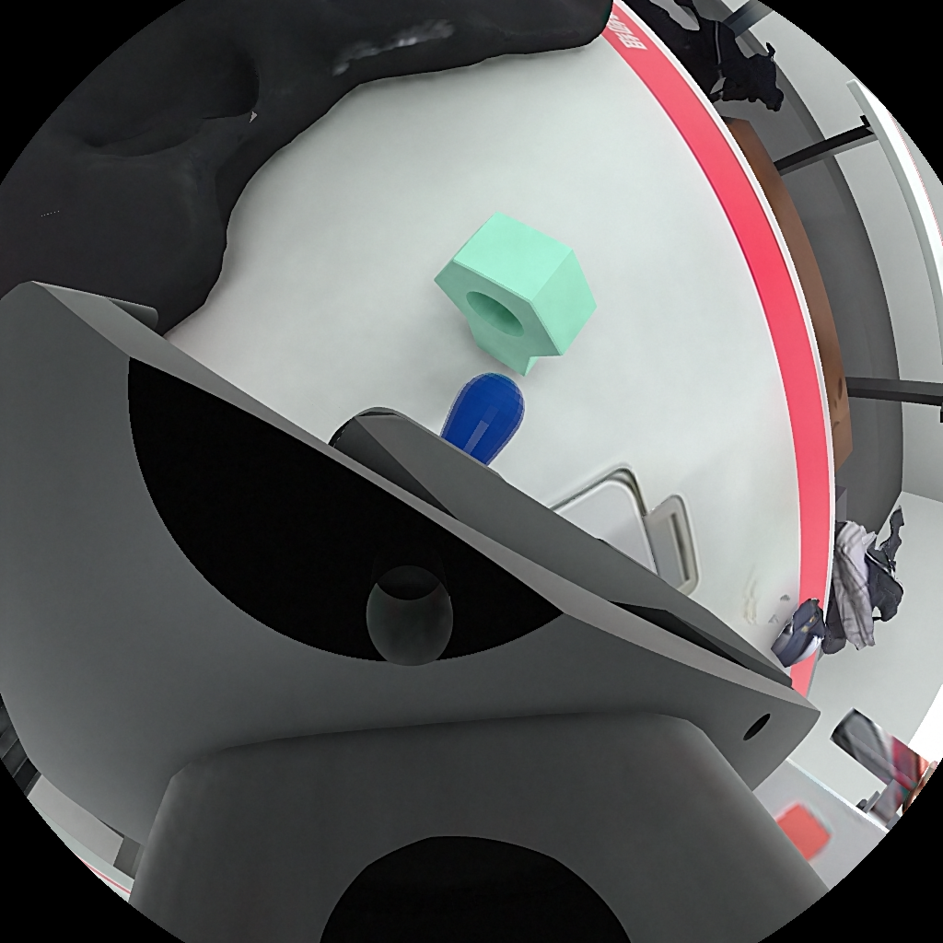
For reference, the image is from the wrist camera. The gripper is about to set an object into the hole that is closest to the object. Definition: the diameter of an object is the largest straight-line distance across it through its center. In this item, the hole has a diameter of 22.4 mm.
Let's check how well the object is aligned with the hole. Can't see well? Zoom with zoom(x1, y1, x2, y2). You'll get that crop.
zoom(410, 220, 640, 450)
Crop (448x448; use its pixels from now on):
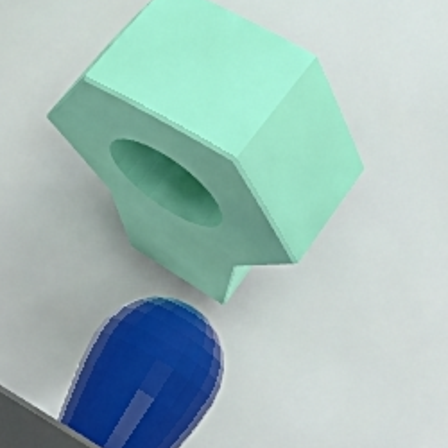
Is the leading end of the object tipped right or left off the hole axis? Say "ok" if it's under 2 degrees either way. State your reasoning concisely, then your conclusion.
Leading end at x=190, y=307
20 mm back along its center line: x=125, y=416
If it were straight, that would be at x=116, y=410
The difference has a component of 10.3 px right
At about 6.46 px/mm, that's 10.3 / 6.46 = 1.6 mm
Its rear end leans asin(1.6 / 20) = 5° that way, so its leading end points left
Answer: Left
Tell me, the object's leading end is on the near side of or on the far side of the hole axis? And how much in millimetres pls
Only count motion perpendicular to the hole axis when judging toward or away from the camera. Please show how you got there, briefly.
Leading end at x=190, y=307, hole at x=165, y=184
Gap along the axis ≈ 15.5 mm
Pushed straight in, it lands at x=244, y=233
Its miss has a component of 7.4 px to the near side
Scale that way ≈ 2.03 px/mm
Offset = 7.4 / 2.03 = 3.6 mm
Answer: 3.6 mm to the near side
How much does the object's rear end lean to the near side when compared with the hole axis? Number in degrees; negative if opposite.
1
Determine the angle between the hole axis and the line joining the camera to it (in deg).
71
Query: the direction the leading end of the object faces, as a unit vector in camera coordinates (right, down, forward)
[0.51, -0.86, -0.03]
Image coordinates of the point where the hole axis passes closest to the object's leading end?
x=110, y=255
